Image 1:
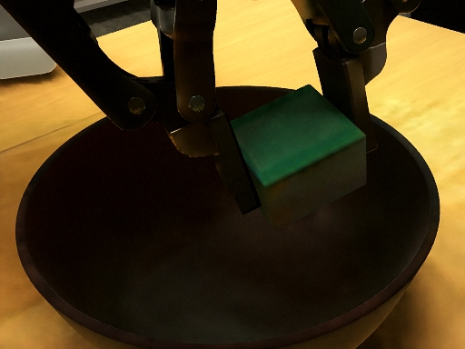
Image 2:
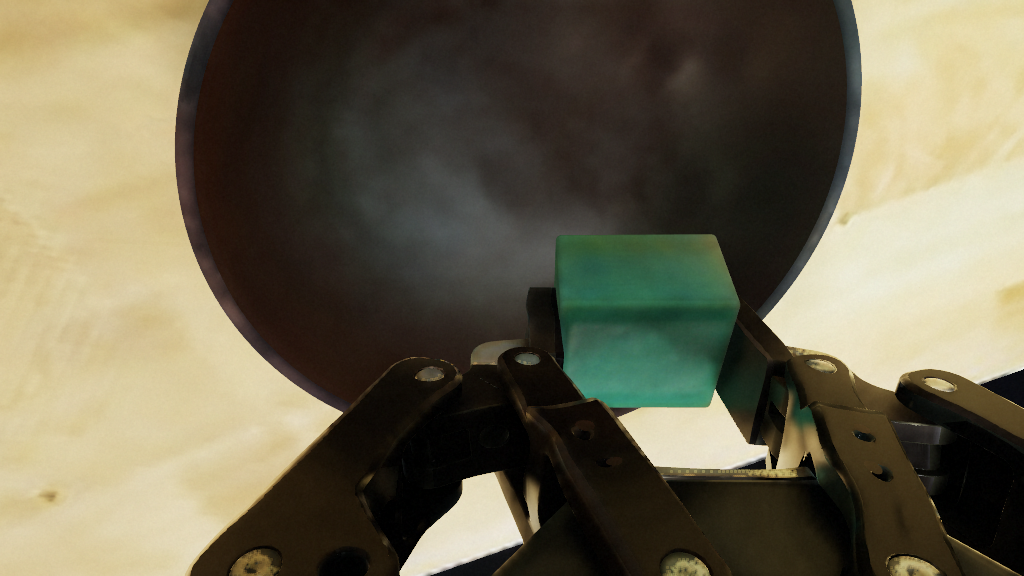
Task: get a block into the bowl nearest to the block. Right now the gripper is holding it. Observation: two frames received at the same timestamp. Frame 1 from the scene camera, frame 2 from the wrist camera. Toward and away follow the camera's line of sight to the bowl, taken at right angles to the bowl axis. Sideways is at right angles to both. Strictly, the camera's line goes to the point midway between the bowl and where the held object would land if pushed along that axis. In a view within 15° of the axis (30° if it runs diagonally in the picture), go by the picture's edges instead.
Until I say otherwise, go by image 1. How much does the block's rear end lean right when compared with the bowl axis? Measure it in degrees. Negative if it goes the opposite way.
-7.8
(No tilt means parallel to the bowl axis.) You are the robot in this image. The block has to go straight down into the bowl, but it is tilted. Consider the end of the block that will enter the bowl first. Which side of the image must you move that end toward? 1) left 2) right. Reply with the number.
1
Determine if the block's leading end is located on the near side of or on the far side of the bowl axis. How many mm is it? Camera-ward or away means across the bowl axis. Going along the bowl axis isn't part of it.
11 mm to the near side
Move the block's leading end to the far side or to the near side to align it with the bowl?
far side
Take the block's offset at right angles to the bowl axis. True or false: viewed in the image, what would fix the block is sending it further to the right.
False
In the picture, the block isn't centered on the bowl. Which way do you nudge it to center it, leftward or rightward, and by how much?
Leftward, 29 mm
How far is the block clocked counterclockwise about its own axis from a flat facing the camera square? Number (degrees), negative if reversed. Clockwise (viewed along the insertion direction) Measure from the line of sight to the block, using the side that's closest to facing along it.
23.4
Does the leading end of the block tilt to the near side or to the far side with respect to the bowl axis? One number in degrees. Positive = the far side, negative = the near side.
10.6
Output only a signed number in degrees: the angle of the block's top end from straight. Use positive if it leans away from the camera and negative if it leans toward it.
-10.6
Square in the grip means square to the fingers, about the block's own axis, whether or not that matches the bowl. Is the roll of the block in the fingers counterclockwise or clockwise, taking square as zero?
counterclockwise
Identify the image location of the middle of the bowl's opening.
(225, 178)
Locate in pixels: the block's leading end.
(296, 178)
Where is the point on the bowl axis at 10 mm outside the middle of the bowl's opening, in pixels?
(223, 158)
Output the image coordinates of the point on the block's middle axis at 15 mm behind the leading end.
(292, 151)
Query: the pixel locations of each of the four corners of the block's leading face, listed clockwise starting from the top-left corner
(231, 172), (315, 130), (368, 184), (275, 233)
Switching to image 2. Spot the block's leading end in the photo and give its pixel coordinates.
(627, 287)
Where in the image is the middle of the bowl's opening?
(546, 210)
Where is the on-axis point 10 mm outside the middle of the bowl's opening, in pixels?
(555, 230)
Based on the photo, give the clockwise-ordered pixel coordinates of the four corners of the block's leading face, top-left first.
(555, 232), (716, 231), (690, 336), (551, 336)
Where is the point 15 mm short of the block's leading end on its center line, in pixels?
(635, 327)
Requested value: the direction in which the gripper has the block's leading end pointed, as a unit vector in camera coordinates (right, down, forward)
[0.01, -0.67, 0.75]
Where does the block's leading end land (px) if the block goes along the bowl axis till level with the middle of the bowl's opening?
(619, 273)
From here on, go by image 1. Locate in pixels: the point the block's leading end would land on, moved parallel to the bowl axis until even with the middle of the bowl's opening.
(296, 192)
